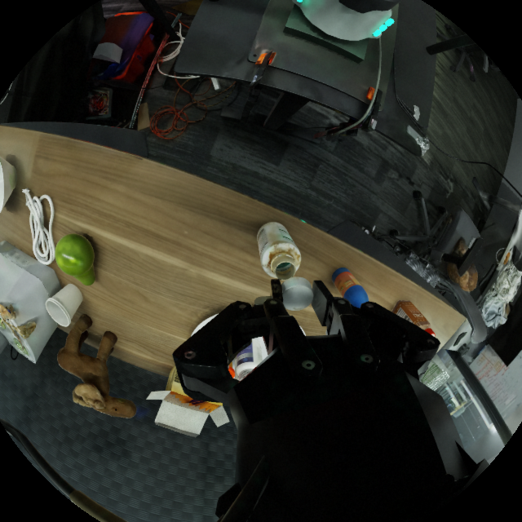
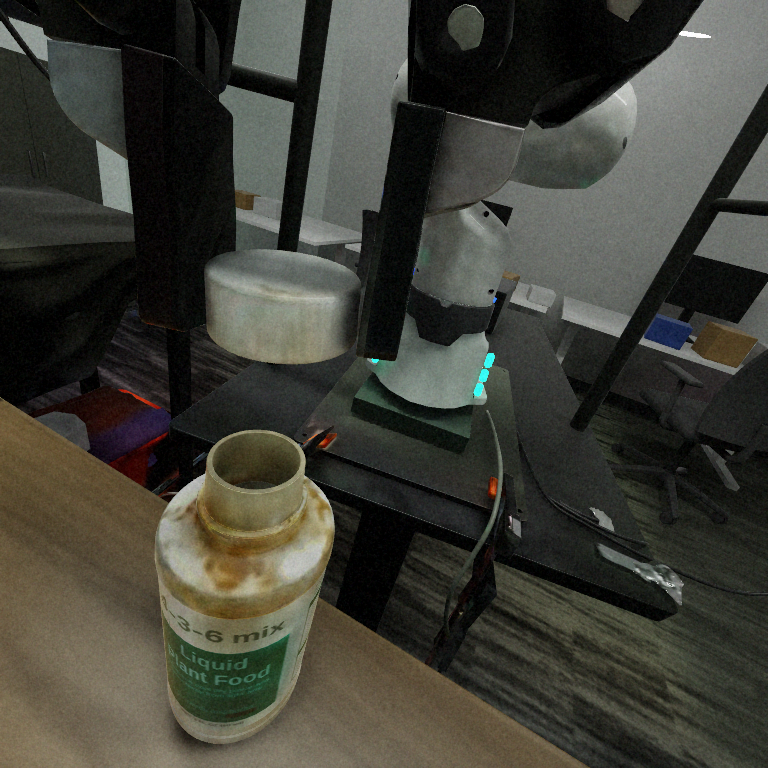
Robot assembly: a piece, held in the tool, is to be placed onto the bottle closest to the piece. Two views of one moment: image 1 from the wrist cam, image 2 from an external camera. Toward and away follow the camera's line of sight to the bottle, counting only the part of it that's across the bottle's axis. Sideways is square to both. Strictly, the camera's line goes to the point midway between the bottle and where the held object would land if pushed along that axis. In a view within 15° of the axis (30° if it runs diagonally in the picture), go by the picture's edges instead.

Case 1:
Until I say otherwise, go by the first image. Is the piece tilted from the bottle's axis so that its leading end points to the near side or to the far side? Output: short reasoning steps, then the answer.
If it were straight, the piece would be seen about 38° from end-on
It's seen about 40° from end-on
Its tail end leans 40 - 38 = 2° to the far side, so its leading end points to the near side
So: Near side
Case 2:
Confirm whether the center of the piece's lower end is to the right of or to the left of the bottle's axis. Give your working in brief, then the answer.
Leading end at [295, 289], bottle at [285, 271]
Gap along the axis ≈ 32.0 mm
Pushed straight on, it lands at [288, 270]
Its miss has a component of 3.0 px right
Scale that way ≈ 1.06 px/mm
Offset = 3.0 / 1.06 = 2.8 mm
So: Right
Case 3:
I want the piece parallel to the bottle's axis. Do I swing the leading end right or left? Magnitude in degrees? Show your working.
Leading end at [295, 289]
10 mm back along its center line: [297, 297]
If it were straight, that would be at [297, 297]
The difference has a component of 0.9 px left
At about 1.28 px/mm, that's 0.9 / 1.28 = 0.7 mm
Its tail end leans asin(0.7 / 10) = 4° that way, so its leading end points right
So: Left, 4°
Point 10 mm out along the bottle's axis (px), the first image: [287, 276]
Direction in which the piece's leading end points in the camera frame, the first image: [-0.02, -0.51, 0.86]
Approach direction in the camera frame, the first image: [-0.07, -0.46, 0.88]
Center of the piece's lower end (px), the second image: [285, 329]
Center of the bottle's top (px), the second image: [258, 457]
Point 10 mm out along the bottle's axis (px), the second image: [261, 422]
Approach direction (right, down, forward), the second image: [-0.22, 0.85, 0.47]
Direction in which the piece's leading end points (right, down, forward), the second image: [-0.17, 0.83, 0.53]
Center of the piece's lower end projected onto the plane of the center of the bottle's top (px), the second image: [271, 458]
